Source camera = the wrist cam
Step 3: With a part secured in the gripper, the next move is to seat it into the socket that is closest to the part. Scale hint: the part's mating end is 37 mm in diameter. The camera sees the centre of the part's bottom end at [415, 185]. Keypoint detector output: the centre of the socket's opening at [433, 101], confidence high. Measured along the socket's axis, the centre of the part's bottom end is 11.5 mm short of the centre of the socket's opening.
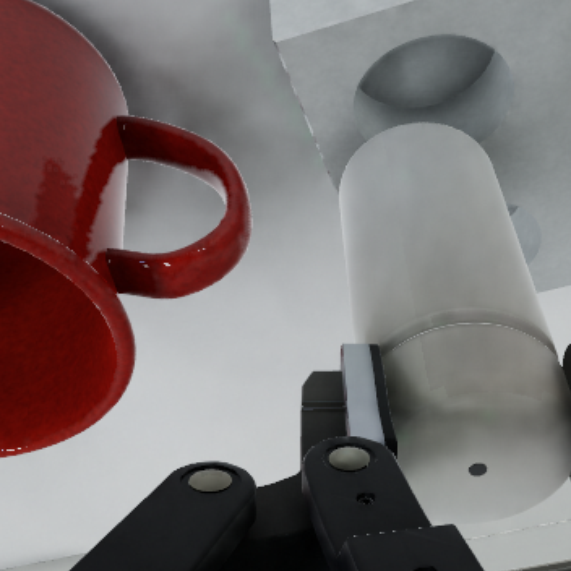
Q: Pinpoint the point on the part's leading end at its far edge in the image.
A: [429, 243]
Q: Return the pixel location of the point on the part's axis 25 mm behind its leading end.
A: [429, 248]
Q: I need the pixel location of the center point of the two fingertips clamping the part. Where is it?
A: [464, 399]
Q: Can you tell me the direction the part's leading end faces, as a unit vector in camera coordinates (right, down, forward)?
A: [-0.02, -0.62, 0.78]
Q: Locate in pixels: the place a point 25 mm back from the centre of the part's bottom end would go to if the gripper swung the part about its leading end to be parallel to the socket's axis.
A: [431, 264]
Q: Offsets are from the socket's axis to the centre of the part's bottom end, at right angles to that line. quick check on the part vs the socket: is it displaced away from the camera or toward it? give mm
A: away from the camera, 14.3 mm
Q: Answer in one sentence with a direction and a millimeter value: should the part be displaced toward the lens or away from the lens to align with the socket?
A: It should be displaced 14.3 mm toward the lens.
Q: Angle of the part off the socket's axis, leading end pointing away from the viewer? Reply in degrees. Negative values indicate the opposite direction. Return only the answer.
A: 11.2
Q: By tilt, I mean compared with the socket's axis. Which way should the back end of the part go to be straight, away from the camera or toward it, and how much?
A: Away from the camera, 11.2 degrees.
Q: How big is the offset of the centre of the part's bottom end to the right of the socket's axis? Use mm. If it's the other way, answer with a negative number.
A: -8.2
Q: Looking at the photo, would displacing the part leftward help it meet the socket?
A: No
